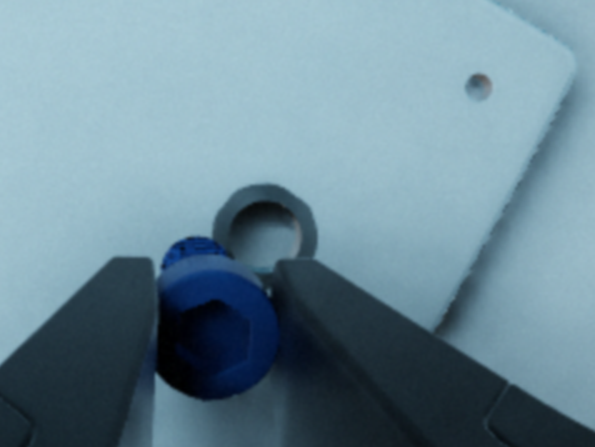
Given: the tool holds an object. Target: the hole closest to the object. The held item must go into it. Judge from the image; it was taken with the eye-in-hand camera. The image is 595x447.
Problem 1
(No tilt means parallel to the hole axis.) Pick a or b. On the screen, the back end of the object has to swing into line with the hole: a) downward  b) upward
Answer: b
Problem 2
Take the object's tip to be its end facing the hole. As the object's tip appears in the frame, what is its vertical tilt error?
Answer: Tip tilted up
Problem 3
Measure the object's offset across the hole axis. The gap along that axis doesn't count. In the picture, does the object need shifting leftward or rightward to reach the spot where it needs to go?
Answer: It needs shifting rightward.
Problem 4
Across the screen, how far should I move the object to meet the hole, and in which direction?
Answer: 8.3 mm to the right
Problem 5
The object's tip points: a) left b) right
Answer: a
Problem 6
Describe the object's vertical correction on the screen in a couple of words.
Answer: Move it up
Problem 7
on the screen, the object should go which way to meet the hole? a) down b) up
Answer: b
